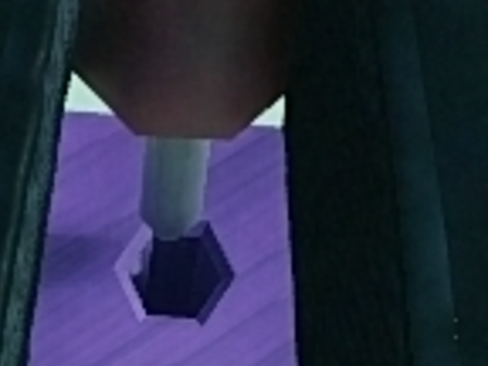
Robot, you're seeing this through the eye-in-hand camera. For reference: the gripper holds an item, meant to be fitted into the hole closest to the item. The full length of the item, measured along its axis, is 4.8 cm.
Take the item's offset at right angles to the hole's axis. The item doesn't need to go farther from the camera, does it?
No, it doesn't.

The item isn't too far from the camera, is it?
Yes, it is.

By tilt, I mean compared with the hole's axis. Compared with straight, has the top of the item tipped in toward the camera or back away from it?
It has tipped 4 degrees back away from the camera.

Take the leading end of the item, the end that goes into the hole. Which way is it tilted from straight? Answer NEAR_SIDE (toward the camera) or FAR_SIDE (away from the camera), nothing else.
NEAR_SIDE

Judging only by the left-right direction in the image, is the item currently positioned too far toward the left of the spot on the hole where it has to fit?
Yes
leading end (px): (168, 226)
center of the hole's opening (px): (174, 270)
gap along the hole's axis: 3.1 mm
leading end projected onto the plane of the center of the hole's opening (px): (165, 244)
